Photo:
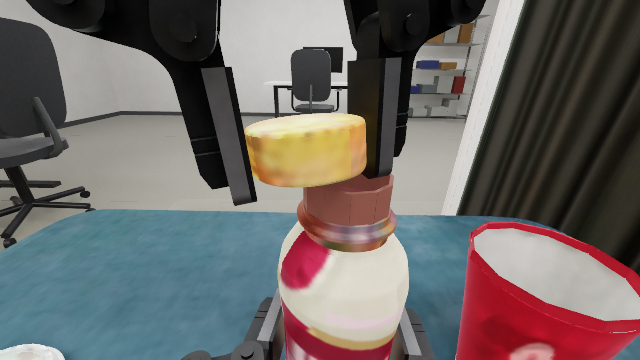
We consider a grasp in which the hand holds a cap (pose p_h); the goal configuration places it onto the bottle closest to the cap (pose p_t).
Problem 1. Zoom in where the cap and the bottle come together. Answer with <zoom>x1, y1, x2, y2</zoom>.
<zoom>150, 40, 470, 360</zoom>
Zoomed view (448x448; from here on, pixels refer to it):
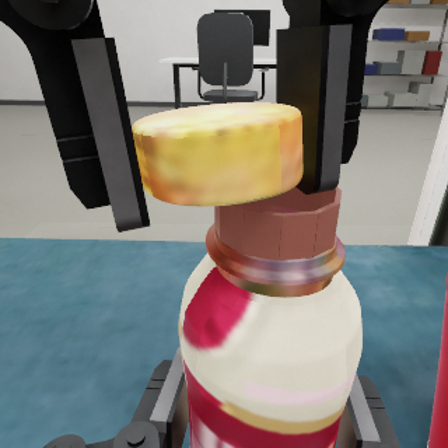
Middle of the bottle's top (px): (278, 187)
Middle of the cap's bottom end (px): (223, 179)
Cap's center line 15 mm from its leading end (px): (218, 118)
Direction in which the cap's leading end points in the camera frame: [0.07, 0.92, 0.40]
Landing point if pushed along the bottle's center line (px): (223, 193)

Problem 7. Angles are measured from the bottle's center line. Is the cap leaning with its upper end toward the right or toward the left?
Its upper end is leaning toward the left.

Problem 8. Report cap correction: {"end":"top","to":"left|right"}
{"end":"top","to":"right"}

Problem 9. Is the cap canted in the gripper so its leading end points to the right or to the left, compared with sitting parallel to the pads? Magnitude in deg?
0°

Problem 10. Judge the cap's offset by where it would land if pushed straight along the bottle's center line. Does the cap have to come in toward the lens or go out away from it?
out

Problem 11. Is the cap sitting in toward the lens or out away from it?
in

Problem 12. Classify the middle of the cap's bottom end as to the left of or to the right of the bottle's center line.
Left

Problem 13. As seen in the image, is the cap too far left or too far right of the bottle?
Too far left
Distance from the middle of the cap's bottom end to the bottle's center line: 14.7 mm
